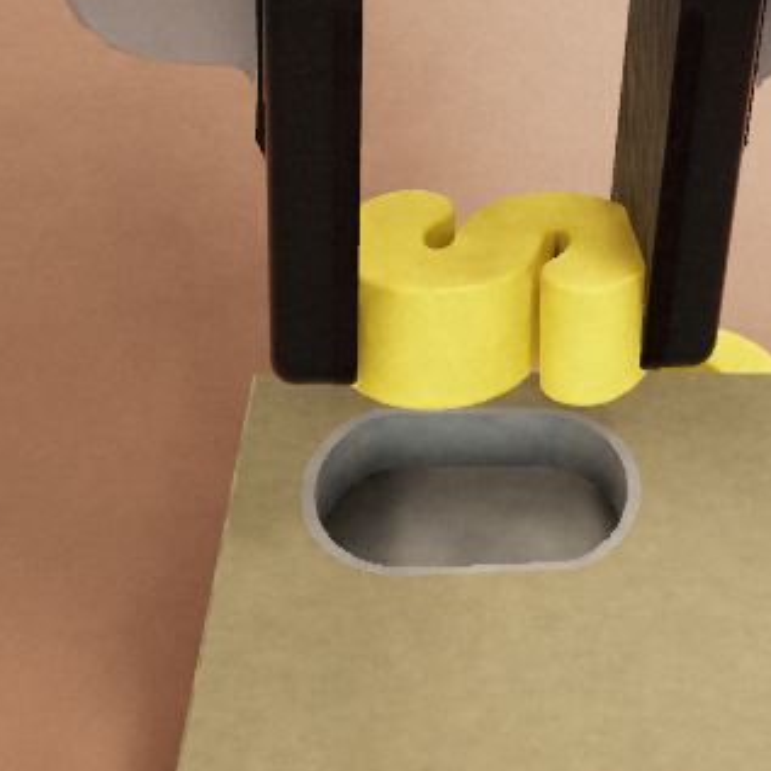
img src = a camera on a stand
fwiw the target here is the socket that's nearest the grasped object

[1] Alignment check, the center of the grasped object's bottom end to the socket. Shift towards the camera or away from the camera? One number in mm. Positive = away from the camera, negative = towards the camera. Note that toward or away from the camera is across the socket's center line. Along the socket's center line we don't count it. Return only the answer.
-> 2.0
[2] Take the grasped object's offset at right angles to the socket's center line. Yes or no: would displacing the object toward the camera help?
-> No
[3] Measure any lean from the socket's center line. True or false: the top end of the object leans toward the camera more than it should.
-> False
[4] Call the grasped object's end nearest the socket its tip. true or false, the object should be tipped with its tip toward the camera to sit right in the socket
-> false
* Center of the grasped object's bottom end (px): (497, 352)
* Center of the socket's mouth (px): (474, 485)
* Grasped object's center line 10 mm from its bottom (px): (497, 245)
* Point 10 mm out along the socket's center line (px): (475, 396)
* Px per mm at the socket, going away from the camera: 7.3
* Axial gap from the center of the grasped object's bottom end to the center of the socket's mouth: 16.2 mm
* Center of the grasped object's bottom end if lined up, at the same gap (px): (475, 338)
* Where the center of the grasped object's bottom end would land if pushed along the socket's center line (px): (494, 499)
